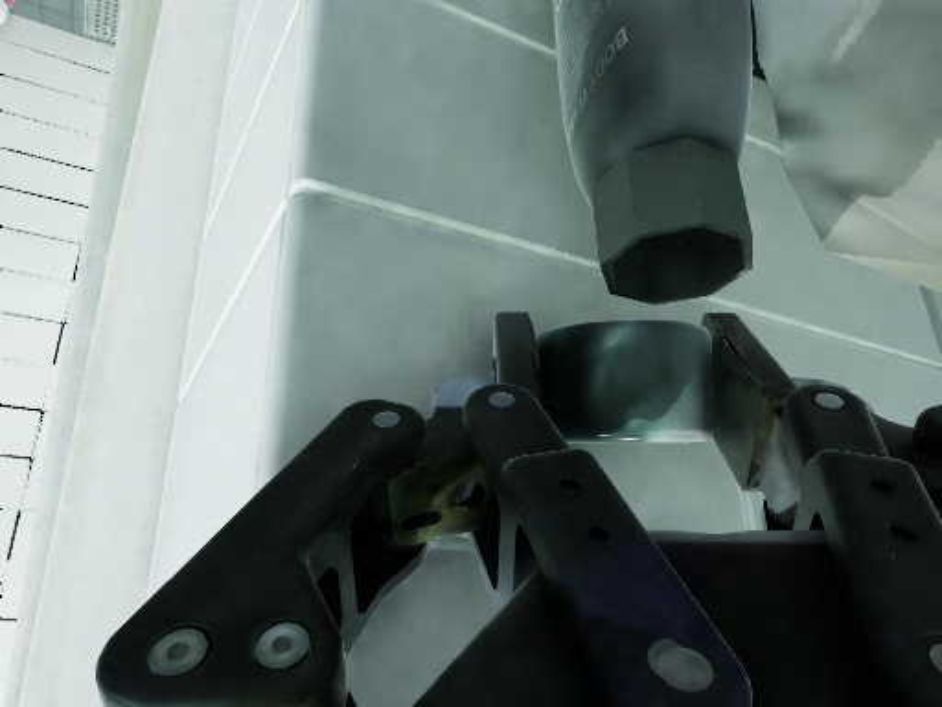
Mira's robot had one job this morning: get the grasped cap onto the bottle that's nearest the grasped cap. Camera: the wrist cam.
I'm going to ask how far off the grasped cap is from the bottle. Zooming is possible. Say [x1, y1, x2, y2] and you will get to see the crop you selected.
[300, 60, 800, 560]
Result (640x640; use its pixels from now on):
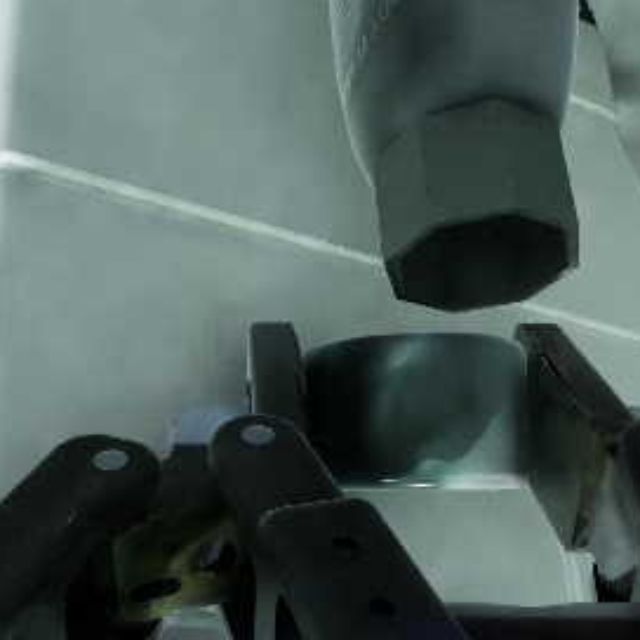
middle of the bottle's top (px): (483, 265)
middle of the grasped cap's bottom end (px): (411, 346)
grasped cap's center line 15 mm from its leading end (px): (413, 438)
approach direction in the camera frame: [-0.02, -0.91, 0.42]
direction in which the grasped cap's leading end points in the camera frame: [-0.01, -0.99, 0.10]
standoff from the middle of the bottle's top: 9.1 mm
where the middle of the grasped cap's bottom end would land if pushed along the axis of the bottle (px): (405, 297)
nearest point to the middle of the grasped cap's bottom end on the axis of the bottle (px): (491, 316)
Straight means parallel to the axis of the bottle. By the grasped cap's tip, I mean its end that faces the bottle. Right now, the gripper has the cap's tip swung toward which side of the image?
Right
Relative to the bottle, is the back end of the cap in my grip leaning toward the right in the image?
No
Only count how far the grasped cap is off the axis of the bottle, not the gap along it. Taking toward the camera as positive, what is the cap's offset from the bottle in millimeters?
-6.6 mm
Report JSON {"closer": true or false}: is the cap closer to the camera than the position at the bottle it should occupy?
{"closer": false}
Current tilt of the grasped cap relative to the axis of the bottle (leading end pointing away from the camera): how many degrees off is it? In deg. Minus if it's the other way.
-18
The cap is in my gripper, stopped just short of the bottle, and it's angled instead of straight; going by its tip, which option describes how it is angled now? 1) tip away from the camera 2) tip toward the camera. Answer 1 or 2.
2
